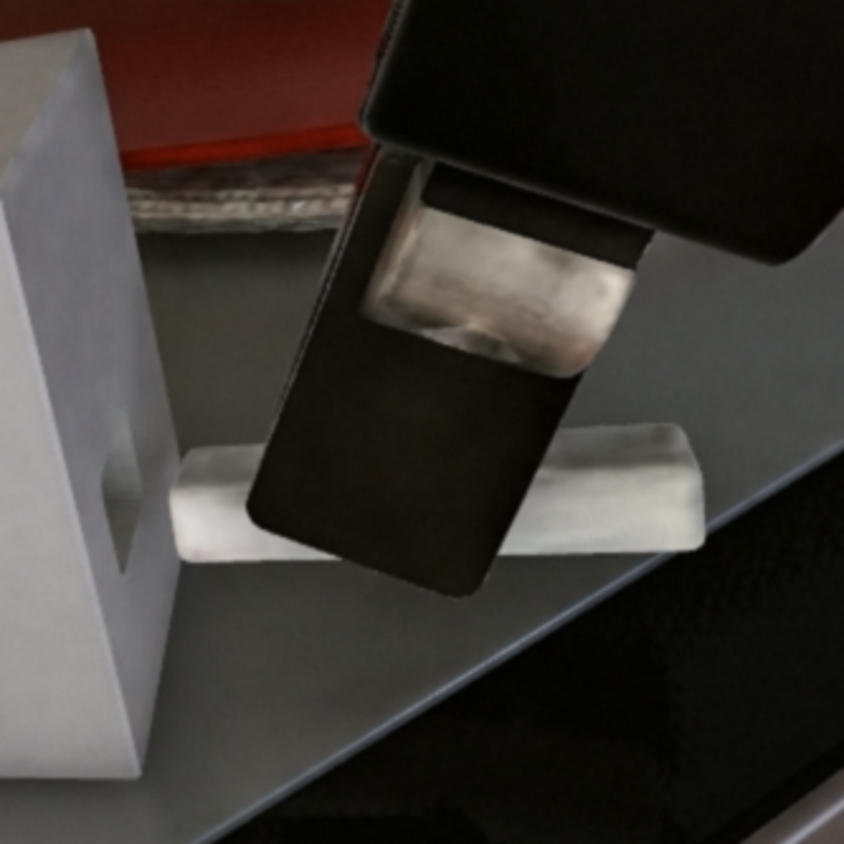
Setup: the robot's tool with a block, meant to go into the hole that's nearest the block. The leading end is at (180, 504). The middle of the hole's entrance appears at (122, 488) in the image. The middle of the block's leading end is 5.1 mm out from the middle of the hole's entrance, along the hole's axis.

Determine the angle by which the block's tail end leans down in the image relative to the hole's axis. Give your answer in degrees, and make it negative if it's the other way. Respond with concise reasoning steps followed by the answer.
Leading end at (180, 504)
30 mm back along its center line: (490, 492)
If it were straight, that would be at (489, 488)
The difference has a component of 4.1 px down in the image
At about 10.55 px/mm, that's 4.1 / 10.55 = 0.4 mm
Its tail end leans asin(0.4 / 30) = 1° that way, so its leading end points up in the image
=> +1
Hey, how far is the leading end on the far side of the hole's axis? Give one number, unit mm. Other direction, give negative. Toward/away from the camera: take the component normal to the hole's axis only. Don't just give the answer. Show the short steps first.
Leading end at (180, 504), hole at (122, 488)
Gap along the axis ≈ 5.1 mm
Pushed straight in, it lands at (131, 506)
Its miss has a component of 7.8 px away from the camera
Scale that way ≈ 2.2 px/mm
Offset = 7.8 / 2.2 = 3.5 mm
=> +3.5
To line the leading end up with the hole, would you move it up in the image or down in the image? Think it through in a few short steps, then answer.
Leading end at (180, 504), hole at (122, 488)
Gap along the axis ≈ 5.1 mm
Pushed straight in, it lands at (131, 506)
Its miss has a component of 18.2 px down in the image
Scale that way ≈ 9.76 px/mm
Offset = 18.2 / 9.76 = 1.9 mm
=> Up
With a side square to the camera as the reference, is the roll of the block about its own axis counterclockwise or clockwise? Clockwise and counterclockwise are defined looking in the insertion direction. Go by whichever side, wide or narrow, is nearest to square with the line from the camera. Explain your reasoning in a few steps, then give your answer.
Across its leading end, its midline runs from (174, 467) to (186, 540)
Square to the camera, that would run from (178, 463) to (183, 544)
So it's rolled about 25° counterclockwise
=> Counterclockwise
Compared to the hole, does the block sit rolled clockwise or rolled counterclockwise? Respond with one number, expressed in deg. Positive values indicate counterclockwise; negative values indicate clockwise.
-10
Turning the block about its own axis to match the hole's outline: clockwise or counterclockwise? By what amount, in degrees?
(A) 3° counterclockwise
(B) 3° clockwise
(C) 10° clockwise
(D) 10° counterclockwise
D
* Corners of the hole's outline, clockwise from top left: (123, 399), (143, 493), (122, 583), (99, 484)
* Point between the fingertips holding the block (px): (367, 503)
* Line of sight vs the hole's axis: 77°
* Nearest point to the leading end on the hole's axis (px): (172, 486)
